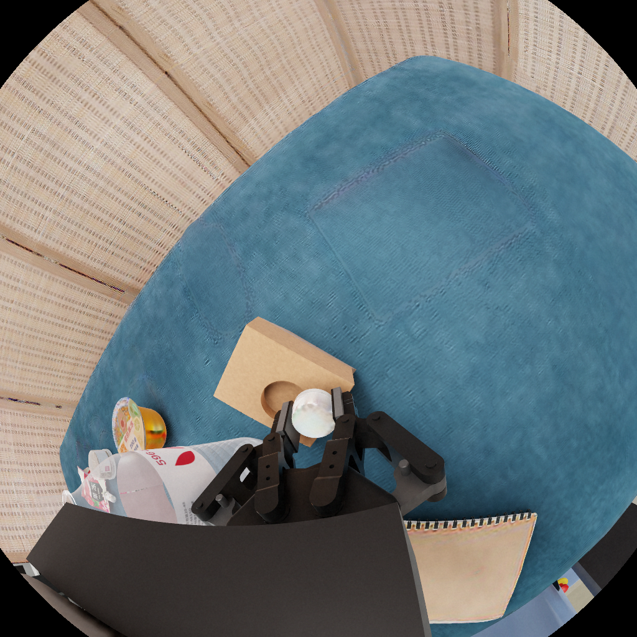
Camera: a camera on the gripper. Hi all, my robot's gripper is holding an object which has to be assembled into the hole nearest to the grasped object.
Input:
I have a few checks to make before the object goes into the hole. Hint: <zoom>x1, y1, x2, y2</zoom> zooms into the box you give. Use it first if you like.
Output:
<zoom>210, 310, 400, 500</zoom>
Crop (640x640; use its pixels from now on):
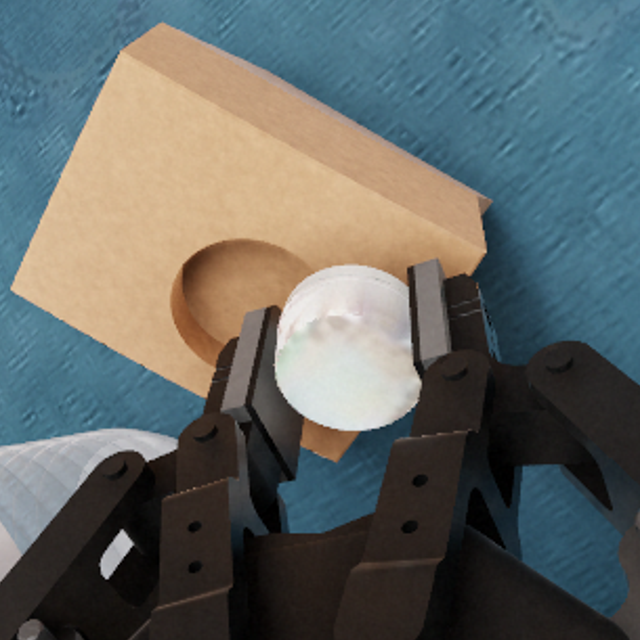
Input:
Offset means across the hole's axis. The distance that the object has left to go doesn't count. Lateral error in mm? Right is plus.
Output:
23.4 mm
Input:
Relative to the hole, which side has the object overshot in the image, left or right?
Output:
Right
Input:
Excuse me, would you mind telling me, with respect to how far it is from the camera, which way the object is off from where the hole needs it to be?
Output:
Too near the camera
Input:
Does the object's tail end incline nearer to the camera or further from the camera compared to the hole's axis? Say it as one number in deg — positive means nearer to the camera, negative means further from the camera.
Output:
-2
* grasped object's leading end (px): [353, 325]
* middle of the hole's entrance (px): [250, 312]
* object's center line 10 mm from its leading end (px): [351, 350]
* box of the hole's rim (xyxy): [171, 238, 332, 379]
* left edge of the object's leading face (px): [283, 310]
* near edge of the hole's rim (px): [265, 240]
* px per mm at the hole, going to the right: 4.3
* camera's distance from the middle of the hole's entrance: 21.6 cm
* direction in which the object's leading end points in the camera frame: [0.03, -0.24, 0.97]
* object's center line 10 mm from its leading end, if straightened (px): [350, 348]
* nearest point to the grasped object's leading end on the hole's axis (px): [243, 330]
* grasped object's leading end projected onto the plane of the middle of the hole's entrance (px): [356, 306]
